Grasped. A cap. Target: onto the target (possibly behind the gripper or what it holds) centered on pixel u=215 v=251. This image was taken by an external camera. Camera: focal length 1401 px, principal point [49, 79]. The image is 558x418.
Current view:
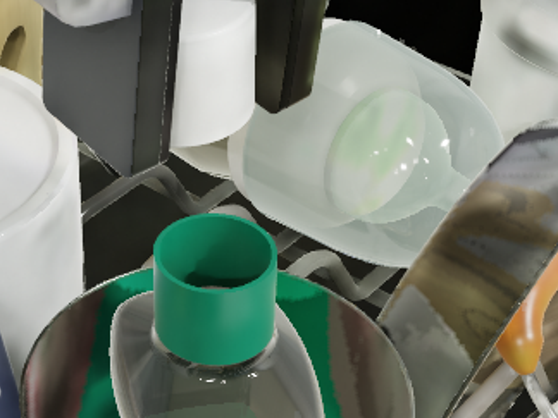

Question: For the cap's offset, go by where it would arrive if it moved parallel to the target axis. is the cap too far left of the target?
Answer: yes
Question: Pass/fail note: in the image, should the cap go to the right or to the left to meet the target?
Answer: To the right
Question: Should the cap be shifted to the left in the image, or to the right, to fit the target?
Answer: It should be shifted to the right.
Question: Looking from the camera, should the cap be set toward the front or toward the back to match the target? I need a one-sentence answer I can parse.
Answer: It should be set toward the back.
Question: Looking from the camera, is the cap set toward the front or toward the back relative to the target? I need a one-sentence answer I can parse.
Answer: It is set toward the front.
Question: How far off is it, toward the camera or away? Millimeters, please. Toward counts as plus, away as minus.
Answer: +4 mm
